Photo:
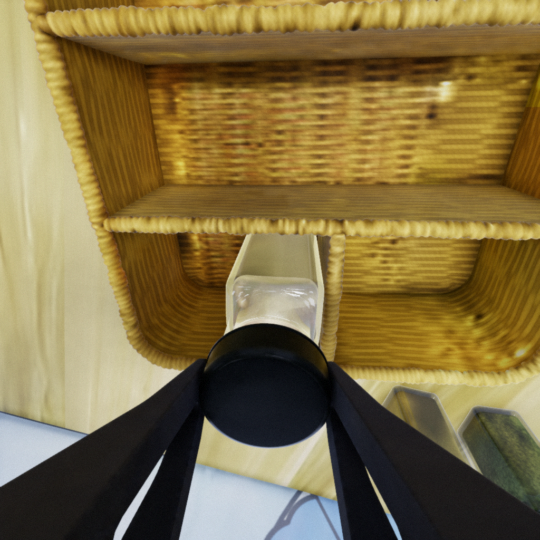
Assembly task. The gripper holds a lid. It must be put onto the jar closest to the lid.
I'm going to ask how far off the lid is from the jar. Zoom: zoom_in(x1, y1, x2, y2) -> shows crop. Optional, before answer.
zoom_in(210, 270, 410, 470)
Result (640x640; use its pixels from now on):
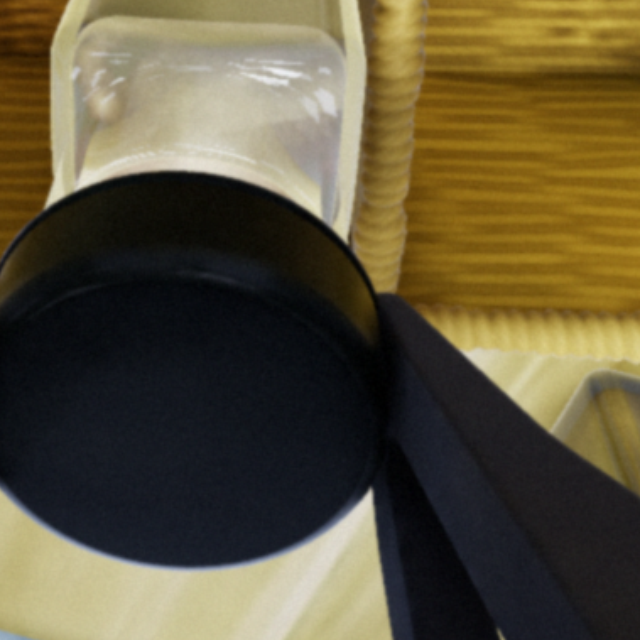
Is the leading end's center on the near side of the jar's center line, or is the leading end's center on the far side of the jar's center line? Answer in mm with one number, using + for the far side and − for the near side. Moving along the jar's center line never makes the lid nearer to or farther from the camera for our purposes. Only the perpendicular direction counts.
0
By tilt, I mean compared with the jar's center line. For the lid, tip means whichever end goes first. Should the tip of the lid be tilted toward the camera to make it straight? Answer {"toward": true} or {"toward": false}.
{"toward": true}
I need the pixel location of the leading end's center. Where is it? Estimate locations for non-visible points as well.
(183, 334)
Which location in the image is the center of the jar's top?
(191, 271)
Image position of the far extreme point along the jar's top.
(179, 381)
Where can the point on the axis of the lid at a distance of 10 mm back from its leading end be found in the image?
(175, 405)
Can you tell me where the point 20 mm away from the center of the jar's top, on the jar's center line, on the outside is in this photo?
(176, 412)
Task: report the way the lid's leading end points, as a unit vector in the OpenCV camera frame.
[0.07, -0.41, 0.91]
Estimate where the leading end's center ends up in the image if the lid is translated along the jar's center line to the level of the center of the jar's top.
(190, 272)
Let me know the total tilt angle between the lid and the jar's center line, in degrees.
4°
